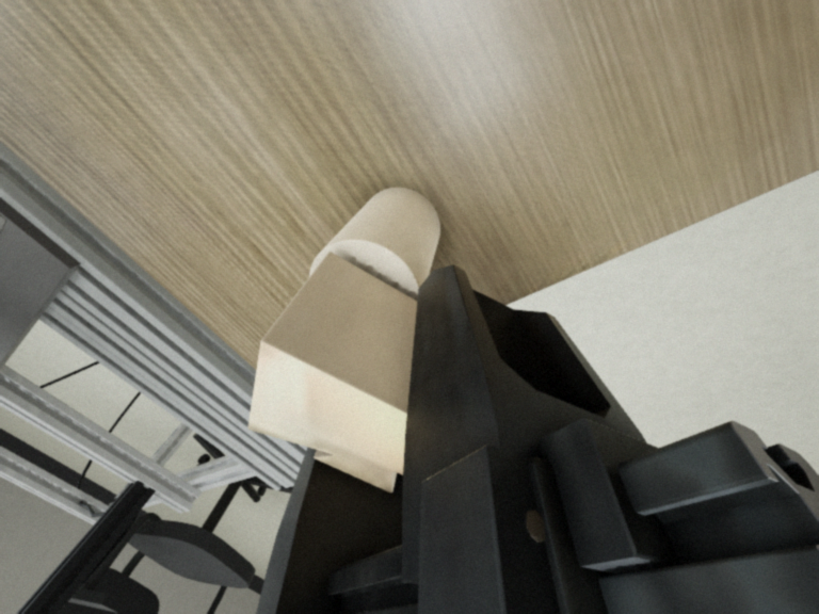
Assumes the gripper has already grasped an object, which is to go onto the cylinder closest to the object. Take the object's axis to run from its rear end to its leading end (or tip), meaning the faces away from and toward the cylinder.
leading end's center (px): [425, 342]
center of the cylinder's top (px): [363, 294]
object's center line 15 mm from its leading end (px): [415, 388]
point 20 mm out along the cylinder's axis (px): [334, 344]

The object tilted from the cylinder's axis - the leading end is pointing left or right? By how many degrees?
left, 1°

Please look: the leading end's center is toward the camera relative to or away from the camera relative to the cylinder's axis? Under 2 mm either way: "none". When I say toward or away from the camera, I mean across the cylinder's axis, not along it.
away

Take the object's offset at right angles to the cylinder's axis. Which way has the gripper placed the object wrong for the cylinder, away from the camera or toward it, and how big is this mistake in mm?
Away from the camera, 6.3 mm.

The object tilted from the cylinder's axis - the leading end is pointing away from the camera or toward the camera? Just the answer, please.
toward

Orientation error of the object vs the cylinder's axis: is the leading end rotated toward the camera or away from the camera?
toward
